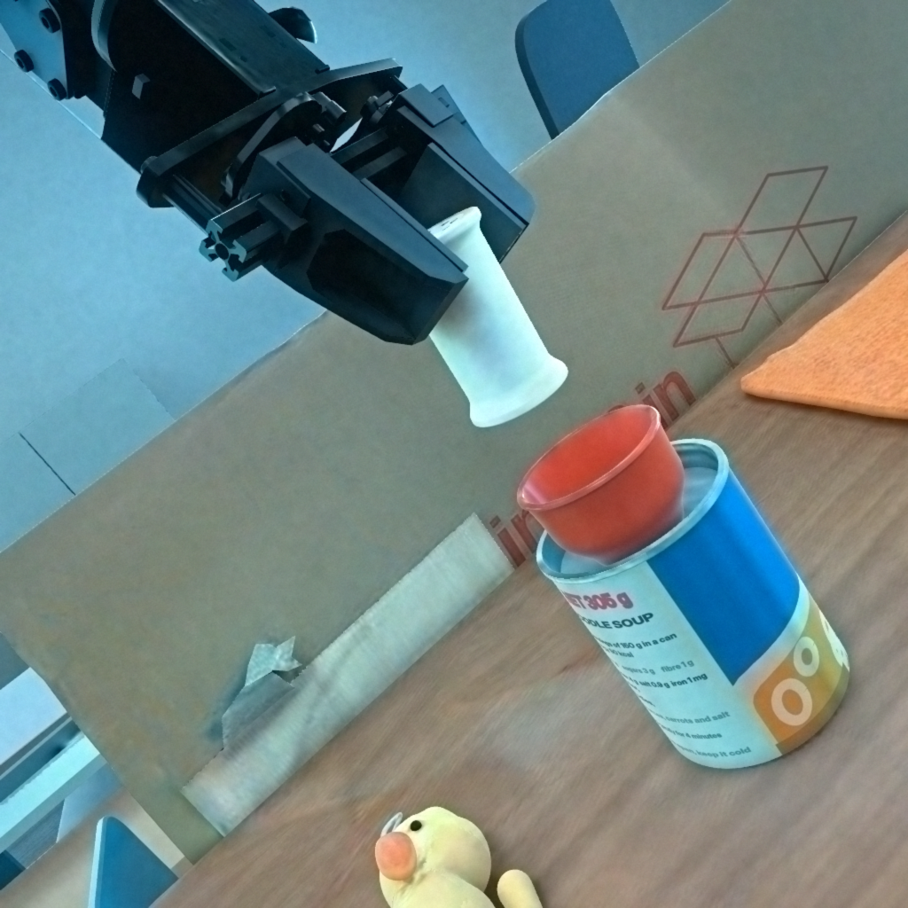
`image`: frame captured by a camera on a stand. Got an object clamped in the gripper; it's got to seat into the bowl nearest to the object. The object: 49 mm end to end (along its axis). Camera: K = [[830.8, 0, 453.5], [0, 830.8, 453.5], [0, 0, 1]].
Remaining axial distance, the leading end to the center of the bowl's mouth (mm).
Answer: 26.1 mm
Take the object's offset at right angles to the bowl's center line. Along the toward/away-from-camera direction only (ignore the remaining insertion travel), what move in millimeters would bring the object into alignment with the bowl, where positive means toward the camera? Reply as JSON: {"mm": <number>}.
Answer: {"mm": -5.8}
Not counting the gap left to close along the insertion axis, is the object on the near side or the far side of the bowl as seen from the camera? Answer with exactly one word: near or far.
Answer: near
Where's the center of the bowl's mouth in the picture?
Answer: (584, 453)
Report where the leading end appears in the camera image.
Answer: (519, 396)
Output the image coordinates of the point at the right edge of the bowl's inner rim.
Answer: (647, 410)
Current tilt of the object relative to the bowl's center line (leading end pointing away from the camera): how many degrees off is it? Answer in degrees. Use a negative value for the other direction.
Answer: 4
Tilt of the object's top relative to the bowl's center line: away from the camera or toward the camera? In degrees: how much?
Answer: toward, 4°
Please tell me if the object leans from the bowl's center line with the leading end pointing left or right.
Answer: left
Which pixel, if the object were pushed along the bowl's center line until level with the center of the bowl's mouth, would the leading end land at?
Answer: (571, 470)
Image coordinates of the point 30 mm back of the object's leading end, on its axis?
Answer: (464, 301)
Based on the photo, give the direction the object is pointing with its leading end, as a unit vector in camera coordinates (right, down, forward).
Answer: [0.51, 0.80, 0.33]
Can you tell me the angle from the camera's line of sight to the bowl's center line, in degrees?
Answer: 70°
